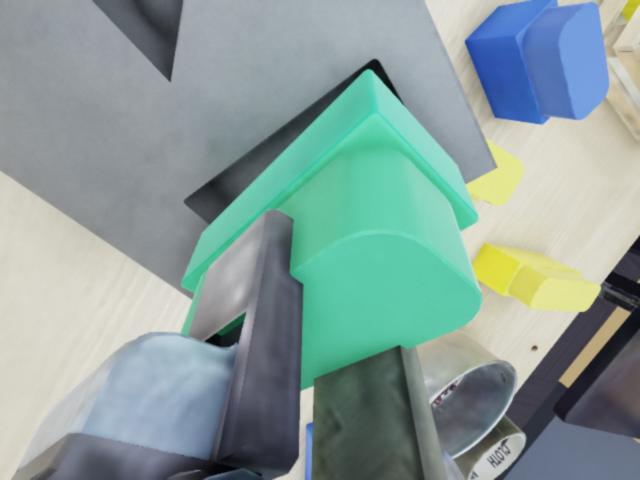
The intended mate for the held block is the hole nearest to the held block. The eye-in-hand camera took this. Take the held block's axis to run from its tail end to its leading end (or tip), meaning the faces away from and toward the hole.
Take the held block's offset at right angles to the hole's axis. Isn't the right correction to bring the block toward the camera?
No
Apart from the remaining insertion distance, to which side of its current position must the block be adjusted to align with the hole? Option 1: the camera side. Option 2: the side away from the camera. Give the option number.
2
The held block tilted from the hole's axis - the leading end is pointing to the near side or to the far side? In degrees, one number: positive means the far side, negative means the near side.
-5
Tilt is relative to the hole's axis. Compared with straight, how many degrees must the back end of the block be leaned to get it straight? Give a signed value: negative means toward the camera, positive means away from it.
-5°
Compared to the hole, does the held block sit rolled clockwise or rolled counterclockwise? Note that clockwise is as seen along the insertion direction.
counterclockwise
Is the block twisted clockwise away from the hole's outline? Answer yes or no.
No
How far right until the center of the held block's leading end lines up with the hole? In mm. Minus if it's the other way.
-3
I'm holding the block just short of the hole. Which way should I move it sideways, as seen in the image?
Left.
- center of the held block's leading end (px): [315, 204]
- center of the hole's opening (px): [306, 186]
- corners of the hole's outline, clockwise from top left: [181, 201], [376, 55], [440, 169], [261, 269]
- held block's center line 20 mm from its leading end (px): [310, 263]
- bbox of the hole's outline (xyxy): [181, 55, 440, 269]
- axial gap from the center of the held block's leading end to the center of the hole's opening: 13 mm
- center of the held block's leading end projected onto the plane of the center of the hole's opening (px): [316, 179]
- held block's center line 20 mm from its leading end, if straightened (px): [314, 258]
